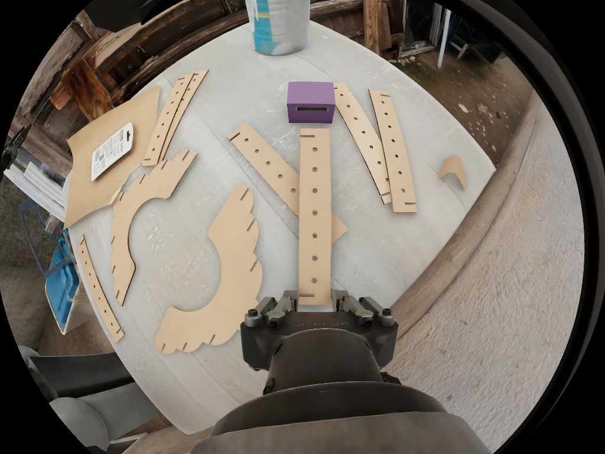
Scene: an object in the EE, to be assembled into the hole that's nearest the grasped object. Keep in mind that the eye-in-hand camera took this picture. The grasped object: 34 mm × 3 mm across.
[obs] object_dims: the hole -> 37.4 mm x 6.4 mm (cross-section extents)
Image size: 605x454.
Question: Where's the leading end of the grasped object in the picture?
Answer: (314, 129)
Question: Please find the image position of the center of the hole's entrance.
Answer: (312, 108)
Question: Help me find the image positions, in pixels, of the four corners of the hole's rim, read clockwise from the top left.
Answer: (296, 107), (327, 107), (326, 111), (297, 110)
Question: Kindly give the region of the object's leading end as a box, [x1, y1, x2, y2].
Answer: [299, 128, 329, 129]
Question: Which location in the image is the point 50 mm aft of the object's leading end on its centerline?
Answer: (315, 168)
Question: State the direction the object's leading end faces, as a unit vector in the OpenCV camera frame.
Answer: [0.01, -1.00, 0.04]
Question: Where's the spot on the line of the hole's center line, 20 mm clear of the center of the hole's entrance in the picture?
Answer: (312, 121)
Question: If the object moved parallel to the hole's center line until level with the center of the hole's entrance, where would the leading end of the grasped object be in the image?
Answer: (314, 108)
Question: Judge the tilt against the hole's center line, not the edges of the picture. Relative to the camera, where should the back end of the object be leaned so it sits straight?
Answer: Toward the camera
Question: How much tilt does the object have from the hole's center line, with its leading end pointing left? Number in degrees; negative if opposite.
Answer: 0
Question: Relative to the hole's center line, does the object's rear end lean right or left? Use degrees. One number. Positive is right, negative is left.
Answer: 0
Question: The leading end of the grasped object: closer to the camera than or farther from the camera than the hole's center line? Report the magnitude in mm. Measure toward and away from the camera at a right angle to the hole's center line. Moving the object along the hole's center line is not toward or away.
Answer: Closer, 0.4 mm
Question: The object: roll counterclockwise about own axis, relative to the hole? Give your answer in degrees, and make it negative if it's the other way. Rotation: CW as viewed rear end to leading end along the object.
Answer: +1
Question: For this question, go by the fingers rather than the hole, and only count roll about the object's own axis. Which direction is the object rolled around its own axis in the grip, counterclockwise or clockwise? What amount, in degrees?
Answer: Counterclockwise, 1 deg
